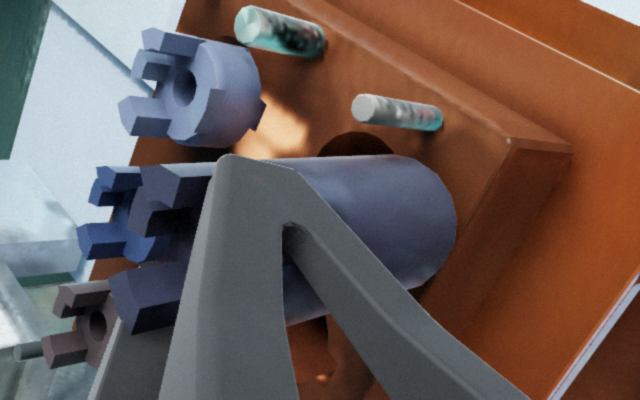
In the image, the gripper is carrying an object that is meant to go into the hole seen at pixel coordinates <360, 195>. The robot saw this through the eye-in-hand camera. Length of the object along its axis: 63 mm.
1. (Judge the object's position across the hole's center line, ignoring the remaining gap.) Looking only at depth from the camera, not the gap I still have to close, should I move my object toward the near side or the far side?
Toward the far side.

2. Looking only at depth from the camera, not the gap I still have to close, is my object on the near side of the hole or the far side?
It's on the near side.

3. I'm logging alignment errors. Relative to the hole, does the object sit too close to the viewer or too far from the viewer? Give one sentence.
It sits too close to the viewer.

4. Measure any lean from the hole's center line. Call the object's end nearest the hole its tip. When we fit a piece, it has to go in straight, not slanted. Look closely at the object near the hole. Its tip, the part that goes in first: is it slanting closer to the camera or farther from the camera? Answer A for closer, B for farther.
A

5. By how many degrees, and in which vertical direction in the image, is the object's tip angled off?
3° up

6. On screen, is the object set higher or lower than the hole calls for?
lower

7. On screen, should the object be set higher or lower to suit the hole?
higher

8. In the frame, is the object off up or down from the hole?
down
